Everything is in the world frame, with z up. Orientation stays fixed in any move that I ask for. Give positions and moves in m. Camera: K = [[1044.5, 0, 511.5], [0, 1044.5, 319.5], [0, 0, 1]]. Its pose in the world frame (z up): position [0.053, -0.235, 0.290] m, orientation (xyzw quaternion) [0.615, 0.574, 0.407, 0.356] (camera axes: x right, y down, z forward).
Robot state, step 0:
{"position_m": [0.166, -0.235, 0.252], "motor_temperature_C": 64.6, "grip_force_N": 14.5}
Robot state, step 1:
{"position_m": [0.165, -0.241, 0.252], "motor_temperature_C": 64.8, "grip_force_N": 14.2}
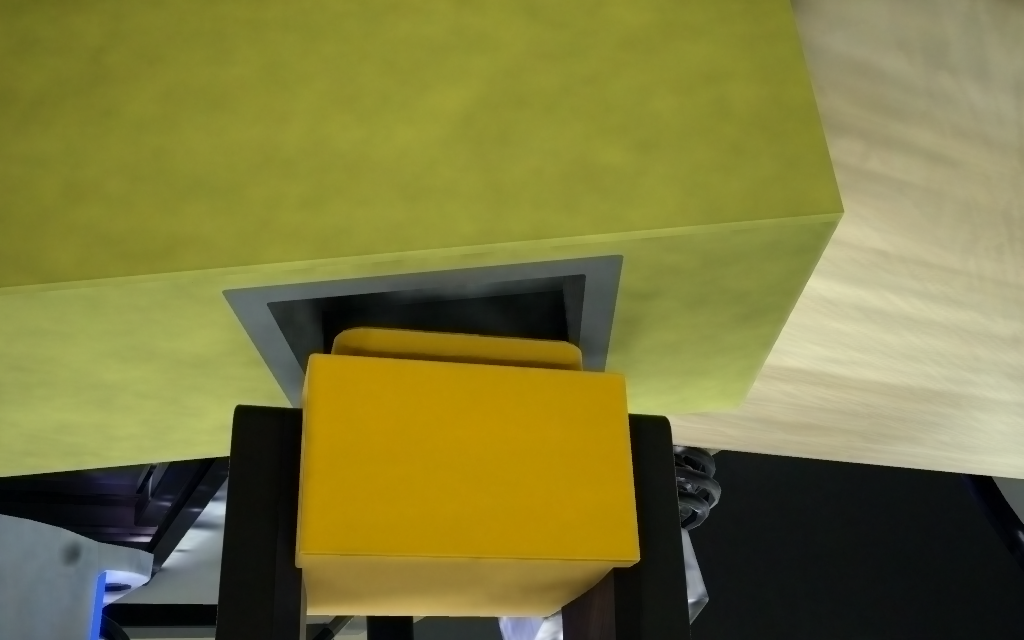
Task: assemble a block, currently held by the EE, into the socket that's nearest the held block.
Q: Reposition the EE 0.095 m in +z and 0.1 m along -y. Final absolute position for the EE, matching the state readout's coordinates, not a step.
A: [0.165, -0.341, 0.347]
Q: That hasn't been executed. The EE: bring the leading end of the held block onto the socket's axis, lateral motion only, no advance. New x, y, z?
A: [0.165, -0.241, 0.252]
